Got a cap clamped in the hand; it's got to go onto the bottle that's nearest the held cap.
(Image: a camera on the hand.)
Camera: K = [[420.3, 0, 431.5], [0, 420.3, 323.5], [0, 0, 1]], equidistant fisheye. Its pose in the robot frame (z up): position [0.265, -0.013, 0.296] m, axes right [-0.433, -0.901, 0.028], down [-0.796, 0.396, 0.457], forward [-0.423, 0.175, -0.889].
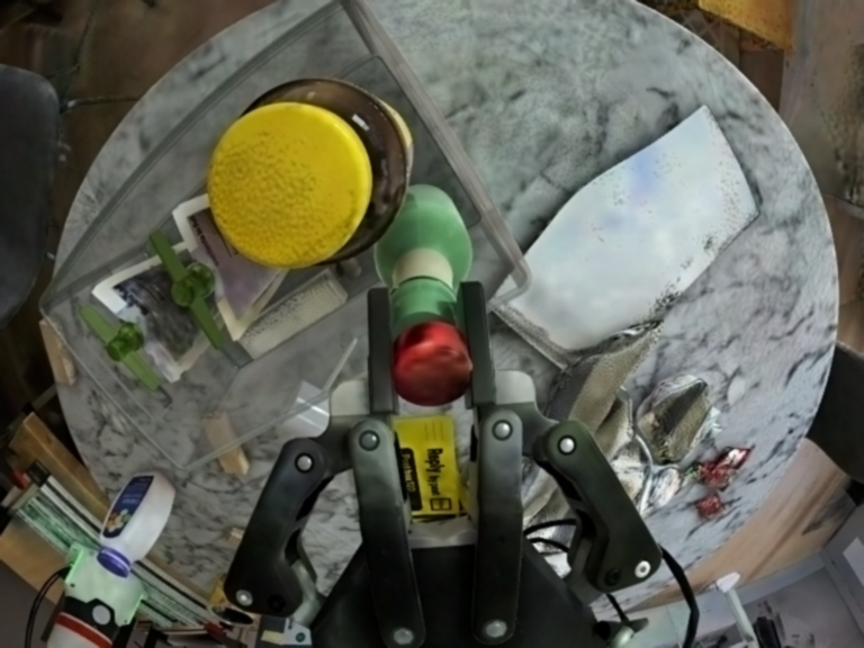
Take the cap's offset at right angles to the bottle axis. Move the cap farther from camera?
No
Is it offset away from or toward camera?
Away
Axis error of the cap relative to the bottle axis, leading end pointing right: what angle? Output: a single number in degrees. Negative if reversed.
-1
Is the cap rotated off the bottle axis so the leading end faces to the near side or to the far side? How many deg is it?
Near side, 10°
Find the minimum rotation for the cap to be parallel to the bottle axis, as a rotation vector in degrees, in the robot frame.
[4, 10, 0]
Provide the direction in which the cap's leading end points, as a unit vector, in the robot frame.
[0.17, -0.06, -0.98]
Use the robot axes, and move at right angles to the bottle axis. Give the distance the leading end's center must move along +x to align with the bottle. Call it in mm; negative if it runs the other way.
2
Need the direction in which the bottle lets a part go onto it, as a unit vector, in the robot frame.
[0.00, 0.00, -1.00]
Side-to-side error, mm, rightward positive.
2 mm
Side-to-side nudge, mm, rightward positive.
-2 mm
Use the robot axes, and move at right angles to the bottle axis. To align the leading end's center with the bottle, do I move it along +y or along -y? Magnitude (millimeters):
+y, 1 mm
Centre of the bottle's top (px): [423, 342]
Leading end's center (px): [430, 351]
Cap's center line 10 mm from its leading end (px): [431, 374]
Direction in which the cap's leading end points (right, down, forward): [-0.04, -0.61, 0.79]
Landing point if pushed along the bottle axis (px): [430, 346]
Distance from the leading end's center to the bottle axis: 3 mm
